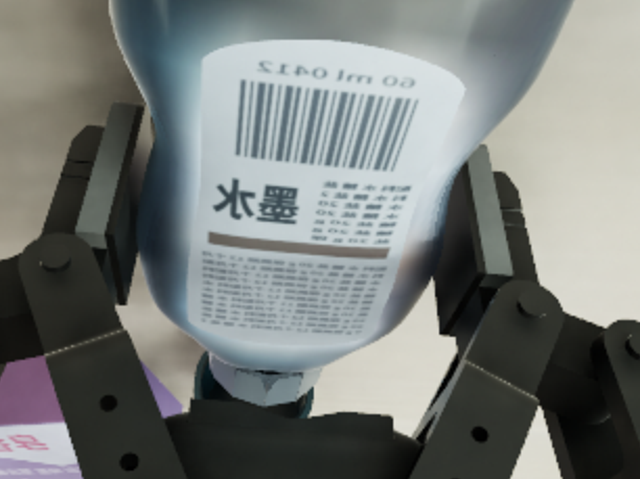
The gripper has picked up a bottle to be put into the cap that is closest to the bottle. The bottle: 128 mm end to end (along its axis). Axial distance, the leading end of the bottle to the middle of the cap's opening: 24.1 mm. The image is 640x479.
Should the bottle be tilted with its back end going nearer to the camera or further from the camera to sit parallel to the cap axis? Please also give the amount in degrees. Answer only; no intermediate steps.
further, 1°
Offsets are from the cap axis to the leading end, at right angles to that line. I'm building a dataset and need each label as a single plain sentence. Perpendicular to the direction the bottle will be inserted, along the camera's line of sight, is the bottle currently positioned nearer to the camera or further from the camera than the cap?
It is positioned nearer to the camera.
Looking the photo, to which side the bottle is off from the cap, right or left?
Right
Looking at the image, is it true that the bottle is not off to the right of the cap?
No
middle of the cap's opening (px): (254, 384)
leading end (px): (266, 352)
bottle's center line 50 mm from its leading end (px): (286, 244)
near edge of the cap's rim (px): (247, 433)
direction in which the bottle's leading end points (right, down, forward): [-0.12, 0.54, 0.83]
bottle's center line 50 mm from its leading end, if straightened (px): (283, 240)
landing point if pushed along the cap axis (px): (260, 389)
